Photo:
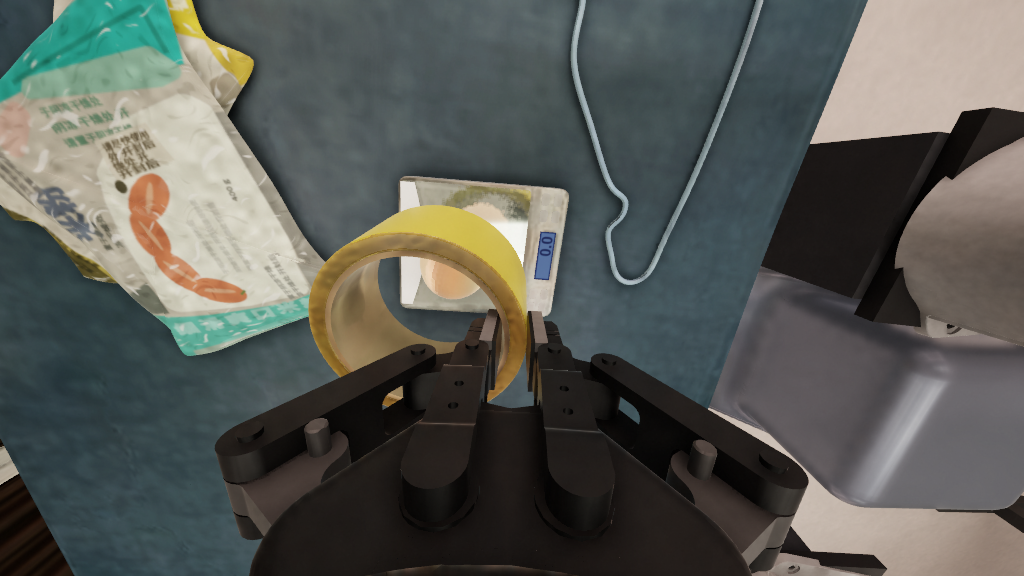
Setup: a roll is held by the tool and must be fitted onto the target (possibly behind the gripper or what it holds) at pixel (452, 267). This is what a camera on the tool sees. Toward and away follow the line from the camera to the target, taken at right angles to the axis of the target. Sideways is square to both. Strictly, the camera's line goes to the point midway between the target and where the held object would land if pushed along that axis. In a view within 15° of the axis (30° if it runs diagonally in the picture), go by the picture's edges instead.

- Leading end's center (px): (443, 288)
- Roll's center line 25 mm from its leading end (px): (433, 308)
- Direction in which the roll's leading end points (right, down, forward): [0.04, -0.44, 0.90]
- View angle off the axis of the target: 18 degrees
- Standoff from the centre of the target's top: 8.2 mm
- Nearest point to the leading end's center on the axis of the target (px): (450, 270)
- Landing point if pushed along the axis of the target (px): (445, 284)
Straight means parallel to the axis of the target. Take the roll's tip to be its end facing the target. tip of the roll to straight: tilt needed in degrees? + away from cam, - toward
+7°
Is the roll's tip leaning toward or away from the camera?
It's leaning toward the camera.
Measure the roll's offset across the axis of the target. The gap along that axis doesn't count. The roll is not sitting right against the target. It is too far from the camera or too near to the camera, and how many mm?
Too far from the camera, by 12.2 mm.
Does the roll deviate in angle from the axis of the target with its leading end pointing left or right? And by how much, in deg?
0 degrees
